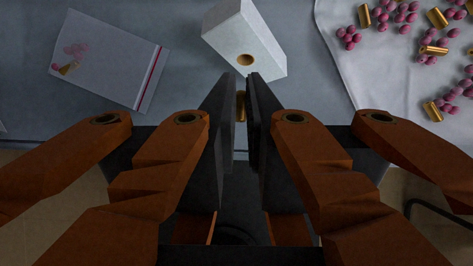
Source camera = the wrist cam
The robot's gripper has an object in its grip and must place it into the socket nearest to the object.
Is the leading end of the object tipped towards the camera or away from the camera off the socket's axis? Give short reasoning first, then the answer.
If it were straight, the object would be seen about 59° from end-on
It's seen about 73° from end-on
Its rear end leans 73 - 59 = 14° away from the camera, so its leading end points towards the camera
Answer: towards
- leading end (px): [241, 91]
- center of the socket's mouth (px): [245, 60]
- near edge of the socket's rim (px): [246, 54]
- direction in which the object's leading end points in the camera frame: [0.04, -1.00, 0.06]
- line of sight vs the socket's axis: 50°
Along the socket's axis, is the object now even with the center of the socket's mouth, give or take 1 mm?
no
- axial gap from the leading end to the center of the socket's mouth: 26.3 mm
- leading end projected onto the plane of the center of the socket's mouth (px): [243, 56]
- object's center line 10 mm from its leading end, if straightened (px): [240, 105]
